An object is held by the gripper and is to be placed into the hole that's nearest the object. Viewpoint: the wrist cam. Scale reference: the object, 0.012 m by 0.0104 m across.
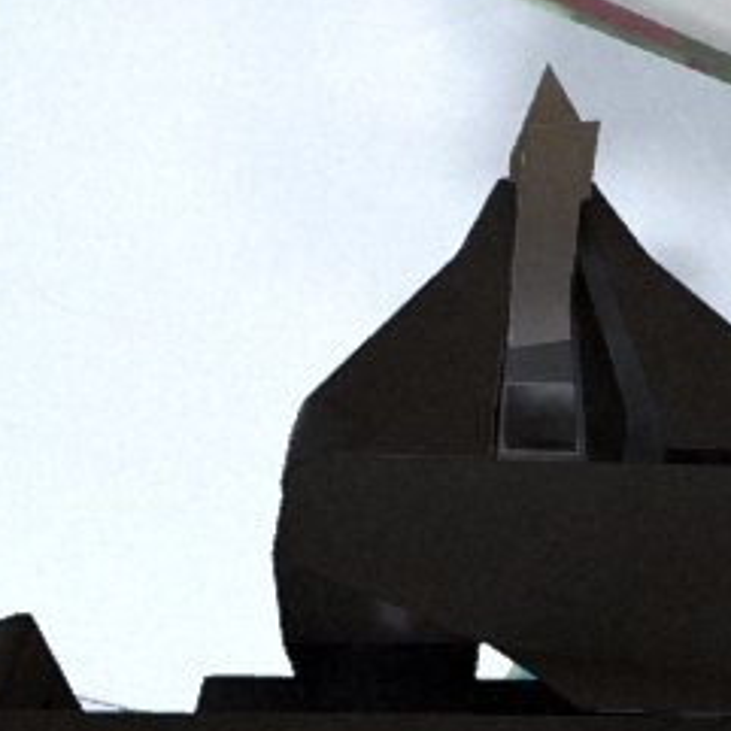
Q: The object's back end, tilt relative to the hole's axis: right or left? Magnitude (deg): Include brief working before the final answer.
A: Leading end at [535, 323]
50 mm back along its center line: [555, 115]
If it were straight, that would be at [556, 121]
The difference has a component of 1.1 px left
At about 6.27 px/mm, that's 1.1 / 6.27 = 0.2 mm
Its back end leans asin(0.2 / 50) = 0° that way
=> 0°
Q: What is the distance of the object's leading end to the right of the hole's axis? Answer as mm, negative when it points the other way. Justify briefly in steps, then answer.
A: Leading end at [535, 323], hole at [545, 417]
Gap along the axis ≈ 28.1 mm
Pushed straight in, it lands at [526, 408]
Its miss has a component of 20.2 px left
Scale that way ≈ 4.75 px/mm
Offset = 20.2 / 4.75 = 4.3 mm
=> -4.3
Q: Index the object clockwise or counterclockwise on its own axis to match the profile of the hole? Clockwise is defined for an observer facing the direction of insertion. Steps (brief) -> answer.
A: Across its leading end, its midline runs from [504, 327] to [565, 318]
Matched to the hole, that would run from [504, 322] to [566, 324]
So it's rolled about 12° counterclockwise
=> clockwise
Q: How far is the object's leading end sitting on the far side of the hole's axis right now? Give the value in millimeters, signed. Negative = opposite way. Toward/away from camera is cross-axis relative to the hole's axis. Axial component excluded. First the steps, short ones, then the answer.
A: Leading end at [535, 323], hole at [545, 417]
Gap along the axis ≈ 28.1 mm
Pushed straight in, it lands at [526, 408]
Its miss has a component of 6.7 px to the far side
Scale that way ≈ 4.13 px/mm
Offset = 6.7 / 4.13 = 1.6 mm
=> +1.6
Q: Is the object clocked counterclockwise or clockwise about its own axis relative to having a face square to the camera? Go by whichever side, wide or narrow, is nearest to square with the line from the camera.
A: counterclockwise
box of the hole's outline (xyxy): [504, 384, 588, 452]
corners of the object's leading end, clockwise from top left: [499, 306], [558, 298], [572, 339], [510, 348]
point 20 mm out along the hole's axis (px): [553, 358]
